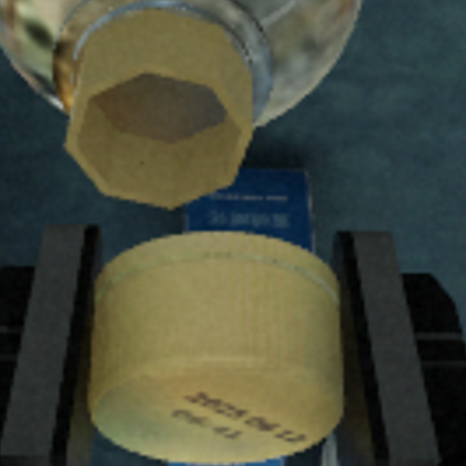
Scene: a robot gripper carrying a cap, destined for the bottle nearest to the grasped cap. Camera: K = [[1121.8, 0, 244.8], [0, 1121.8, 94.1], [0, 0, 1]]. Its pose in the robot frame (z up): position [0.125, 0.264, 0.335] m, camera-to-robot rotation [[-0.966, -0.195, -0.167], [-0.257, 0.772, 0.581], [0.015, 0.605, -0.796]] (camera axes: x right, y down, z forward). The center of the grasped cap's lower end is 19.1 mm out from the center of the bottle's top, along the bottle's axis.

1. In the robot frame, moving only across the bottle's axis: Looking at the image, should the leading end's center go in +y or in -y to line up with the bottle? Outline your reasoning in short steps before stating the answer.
Move right ≈ -8.4 mm, along [-0.98, -0.20, 0.00]
Move away from the camera ≈ -9.1 mm, along [-0.20, 0.98, 0.00]
y: -8.4 × -0.2 + -9.1 × 0.98 = -7.2 mm
=> -y

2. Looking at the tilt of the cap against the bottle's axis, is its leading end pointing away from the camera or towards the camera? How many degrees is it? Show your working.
If it were straight, the cap would be seen about 47° from end-on
It's seen about 62° from end-on
Its back end leans 62 - 47 = 15° away from the camera, so its leading end points towards the camera
=> Towards, 15 deg

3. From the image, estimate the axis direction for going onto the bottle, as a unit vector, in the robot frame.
[0.00, 0.00, -1.00]

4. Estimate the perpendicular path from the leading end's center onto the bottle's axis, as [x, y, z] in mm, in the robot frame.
[10.0, -7.2, 0.0]

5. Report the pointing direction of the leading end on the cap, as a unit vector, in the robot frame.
[0.06, -0.25, -0.97]

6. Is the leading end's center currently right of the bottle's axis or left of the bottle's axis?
Right

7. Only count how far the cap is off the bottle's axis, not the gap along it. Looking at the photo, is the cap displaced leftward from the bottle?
No

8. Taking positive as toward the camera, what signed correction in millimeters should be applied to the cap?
+9.1 mm

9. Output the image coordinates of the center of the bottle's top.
(158, 139)

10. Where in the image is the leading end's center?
(217, 293)

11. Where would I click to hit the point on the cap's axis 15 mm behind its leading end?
(216, 407)

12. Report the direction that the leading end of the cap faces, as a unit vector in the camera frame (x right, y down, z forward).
[-0.01, -0.79, 0.62]

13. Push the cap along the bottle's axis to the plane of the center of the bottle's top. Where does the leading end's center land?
(217, 191)
